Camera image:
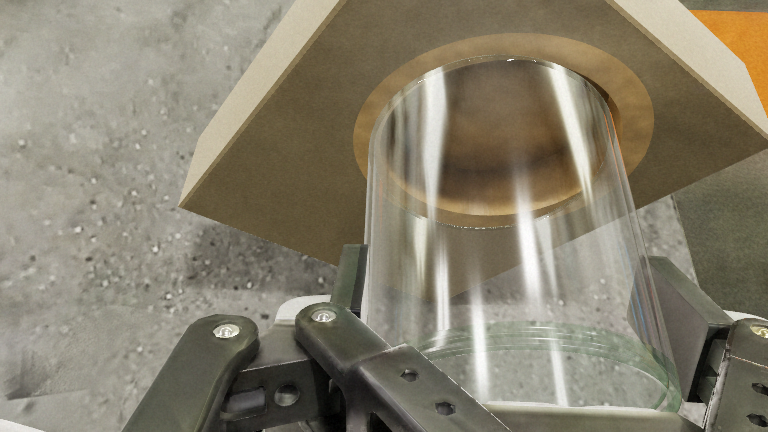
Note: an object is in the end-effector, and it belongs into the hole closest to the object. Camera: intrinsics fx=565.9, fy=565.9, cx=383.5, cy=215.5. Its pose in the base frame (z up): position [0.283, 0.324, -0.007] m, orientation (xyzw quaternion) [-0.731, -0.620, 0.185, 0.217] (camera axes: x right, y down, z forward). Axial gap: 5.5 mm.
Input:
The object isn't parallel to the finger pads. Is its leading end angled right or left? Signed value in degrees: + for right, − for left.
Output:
1

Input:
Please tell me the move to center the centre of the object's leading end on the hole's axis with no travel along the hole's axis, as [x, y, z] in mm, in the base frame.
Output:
[1.0, 4.3, -4.7]

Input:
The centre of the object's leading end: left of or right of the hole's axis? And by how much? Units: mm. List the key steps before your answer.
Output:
Leading end at (487, 154), hole at (497, 150)
Gap along the axis ≈ 5.5 mm
Pushed straight in, it lands at (487, 141)
Its miss has a component of 9.8 px left
Scale that way ≈ 2.91 px/mm
Offset = 9.8 / 2.91 = 3.4 mm
Answer: Left, 3.4 mm

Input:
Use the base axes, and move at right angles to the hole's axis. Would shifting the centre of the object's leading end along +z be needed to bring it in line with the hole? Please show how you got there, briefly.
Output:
Move right ≈ 3.4 mm, along [0.21, 0.96, 0.20]
Move farther from the camera ≈ 5.5 mm, along [0.04, 0.19, -0.98]
z: 3.4 × 0.2 + 5.5 × -0.98 = -4.7 mm
Answer: No

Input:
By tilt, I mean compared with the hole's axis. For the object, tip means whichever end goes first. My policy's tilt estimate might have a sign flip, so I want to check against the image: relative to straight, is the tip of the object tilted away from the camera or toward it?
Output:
The tip is tilted away from the camera.

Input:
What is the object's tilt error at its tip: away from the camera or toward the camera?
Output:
The tip is off by 6° away from the camera.

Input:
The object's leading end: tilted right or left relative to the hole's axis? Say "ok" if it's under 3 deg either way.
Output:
ok

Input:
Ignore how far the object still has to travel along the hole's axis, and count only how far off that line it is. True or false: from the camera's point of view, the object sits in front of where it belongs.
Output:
True

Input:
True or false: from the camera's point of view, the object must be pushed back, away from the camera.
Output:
True

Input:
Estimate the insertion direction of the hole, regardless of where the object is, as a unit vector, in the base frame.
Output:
[-0.98, 0.22, 0.00]

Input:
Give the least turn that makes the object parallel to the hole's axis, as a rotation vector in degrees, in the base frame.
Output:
[1, 6, 0]

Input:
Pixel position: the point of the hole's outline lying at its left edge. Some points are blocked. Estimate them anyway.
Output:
(382, 160)

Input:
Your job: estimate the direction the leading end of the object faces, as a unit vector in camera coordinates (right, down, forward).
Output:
[0.05, -0.77, 0.63]

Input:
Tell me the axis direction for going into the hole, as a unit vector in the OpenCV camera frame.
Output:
[0.06, -0.84, 0.55]
